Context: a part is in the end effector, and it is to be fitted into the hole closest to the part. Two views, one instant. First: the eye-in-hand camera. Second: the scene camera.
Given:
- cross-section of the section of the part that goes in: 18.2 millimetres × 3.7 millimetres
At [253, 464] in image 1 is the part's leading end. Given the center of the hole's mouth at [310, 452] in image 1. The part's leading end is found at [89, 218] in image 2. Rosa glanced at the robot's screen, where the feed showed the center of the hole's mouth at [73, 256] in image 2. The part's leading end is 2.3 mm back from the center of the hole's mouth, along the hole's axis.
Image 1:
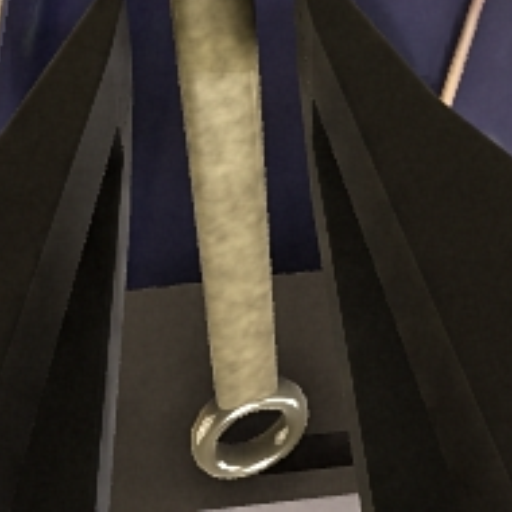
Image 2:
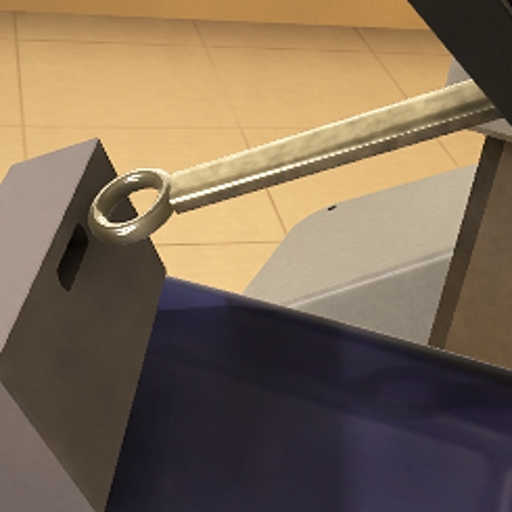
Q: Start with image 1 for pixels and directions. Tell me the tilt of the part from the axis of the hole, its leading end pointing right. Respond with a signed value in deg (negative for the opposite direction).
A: -1
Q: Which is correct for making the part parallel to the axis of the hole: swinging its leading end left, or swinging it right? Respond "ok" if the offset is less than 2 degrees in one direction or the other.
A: ok
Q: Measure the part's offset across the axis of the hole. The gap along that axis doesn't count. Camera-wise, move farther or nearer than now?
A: Farther
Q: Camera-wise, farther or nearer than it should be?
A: Nearer
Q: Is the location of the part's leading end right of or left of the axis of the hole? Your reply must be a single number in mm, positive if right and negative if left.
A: -9.0
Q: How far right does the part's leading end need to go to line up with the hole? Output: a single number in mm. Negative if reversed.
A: 9.0
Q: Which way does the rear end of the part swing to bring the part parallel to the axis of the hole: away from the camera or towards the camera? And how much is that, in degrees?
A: 1 degree away
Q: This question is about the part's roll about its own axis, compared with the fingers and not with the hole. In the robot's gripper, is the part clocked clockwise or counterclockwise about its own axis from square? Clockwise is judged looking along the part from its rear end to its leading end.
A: counterclockwise
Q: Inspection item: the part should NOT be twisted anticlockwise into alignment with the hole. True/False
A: True
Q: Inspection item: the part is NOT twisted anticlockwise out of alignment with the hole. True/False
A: False
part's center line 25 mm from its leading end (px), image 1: [244, 356]
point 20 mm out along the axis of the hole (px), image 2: [174, 226]
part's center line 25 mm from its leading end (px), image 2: [212, 181]
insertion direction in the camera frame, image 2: [-0.95, 0.23, 0.21]
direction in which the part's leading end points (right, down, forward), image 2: [-0.95, 0.22, 0.23]
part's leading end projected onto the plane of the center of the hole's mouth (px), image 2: [78, 222]
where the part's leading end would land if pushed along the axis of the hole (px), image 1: [254, 473]
